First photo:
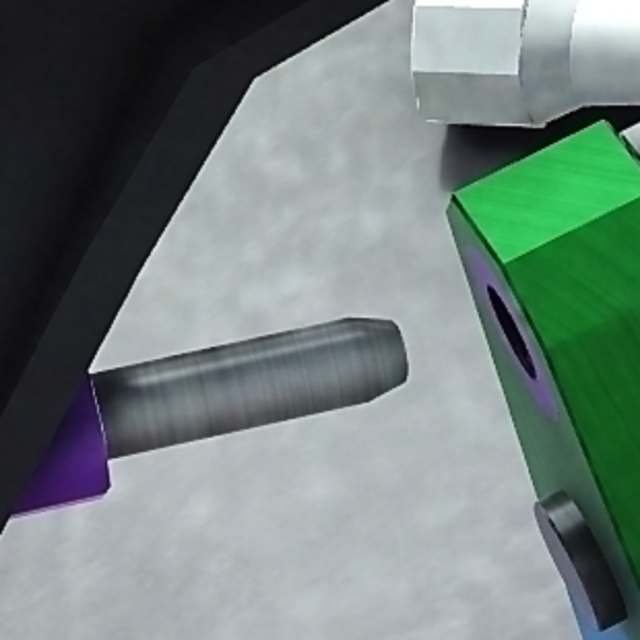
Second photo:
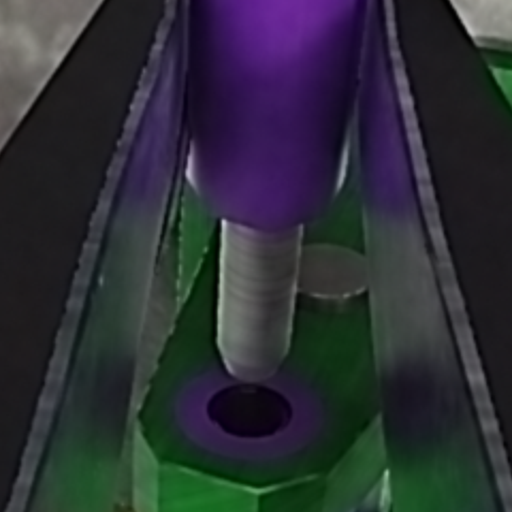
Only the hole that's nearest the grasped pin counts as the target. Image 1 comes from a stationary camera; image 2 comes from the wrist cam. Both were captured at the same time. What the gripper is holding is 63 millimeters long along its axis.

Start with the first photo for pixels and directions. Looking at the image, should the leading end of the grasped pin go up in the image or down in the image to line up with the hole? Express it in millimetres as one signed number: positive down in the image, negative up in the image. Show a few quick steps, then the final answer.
Leading end at (400, 350), hole at (513, 332)
Gap along the axis ≈ 10.2 mm
Pushed straight in, it lands at (498, 299)
Its miss has a component of 35.7 px up in the image
Scale that way ≈ 10.94 px/mm
Offset = 35.7 / 10.94 = 3.3 mm
Final answer: 3.3

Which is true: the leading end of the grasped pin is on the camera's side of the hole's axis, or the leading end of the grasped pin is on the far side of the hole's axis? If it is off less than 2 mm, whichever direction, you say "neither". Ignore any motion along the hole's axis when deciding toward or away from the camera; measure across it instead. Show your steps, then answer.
The first photo: leading end at (400, 350), hole at (513, 332)
The second photo: leading end at (251, 362), hole at (249, 411)
Let g be the gap along the axis, d the offset away from the first photo's camera, and s the offset downward in the first photo
s ≈ -3.3 mm
In the first photo it looks 9.9 mm out along the axis: 0.99 g + 0.13 d = 9.9
In the second photo it looks -0.1 mm across the axis (right is positive): 0.92 d - 0.39 s = -0.1
Solving: g = 10.2 mm, d = -1.5 mm
Final answer: neither

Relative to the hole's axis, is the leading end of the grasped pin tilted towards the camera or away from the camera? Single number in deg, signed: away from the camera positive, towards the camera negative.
6

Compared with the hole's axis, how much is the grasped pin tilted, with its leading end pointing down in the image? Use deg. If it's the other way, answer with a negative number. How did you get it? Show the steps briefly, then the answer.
Leading end at (400, 350)
30 mm back along its center line: (80, 420)
If it were straight, that would be at (108, 502)
The difference has a component of 84.4 px up in the image
At about 11.07 px/mm, that's 84.4 / 11.07 = 7.6 mm
Its back end leans asin(7.6 / 30) = 15° that way, so its leading end points down in the image
Final answer: 15

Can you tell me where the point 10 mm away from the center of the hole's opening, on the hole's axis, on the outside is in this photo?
(416, 382)

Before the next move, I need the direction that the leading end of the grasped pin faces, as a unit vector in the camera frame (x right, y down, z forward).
[0.97, -0.21, 0.14]

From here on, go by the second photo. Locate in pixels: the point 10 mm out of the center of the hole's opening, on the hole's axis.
(253, 345)

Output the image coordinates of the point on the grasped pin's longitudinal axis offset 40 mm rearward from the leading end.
(272, 90)

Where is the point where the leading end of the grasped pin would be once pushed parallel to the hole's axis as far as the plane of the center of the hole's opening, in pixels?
(247, 429)
